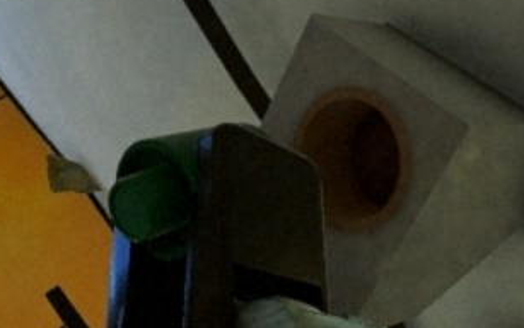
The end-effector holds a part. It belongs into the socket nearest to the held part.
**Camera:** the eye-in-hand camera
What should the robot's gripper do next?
Swing the part's back end 12° up in the image and 3° away from the camera, pivoting on its leading end. Shift the part 4.6 mm toward the camera. Then push it straight in.

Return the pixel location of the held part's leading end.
(248, 166)

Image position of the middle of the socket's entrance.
(347, 159)

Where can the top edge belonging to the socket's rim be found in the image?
(342, 98)

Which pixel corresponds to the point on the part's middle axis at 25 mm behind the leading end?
(141, 206)

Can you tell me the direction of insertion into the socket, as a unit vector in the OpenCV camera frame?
[0.73, -0.02, 0.69]

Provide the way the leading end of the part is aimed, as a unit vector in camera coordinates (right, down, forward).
[0.66, -0.21, 0.72]

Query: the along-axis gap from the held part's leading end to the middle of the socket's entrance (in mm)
21.7 mm

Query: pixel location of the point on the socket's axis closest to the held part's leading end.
(268, 164)

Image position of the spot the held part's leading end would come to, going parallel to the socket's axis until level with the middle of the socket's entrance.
(327, 160)

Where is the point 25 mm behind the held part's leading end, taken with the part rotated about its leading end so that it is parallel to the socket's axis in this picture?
(130, 173)
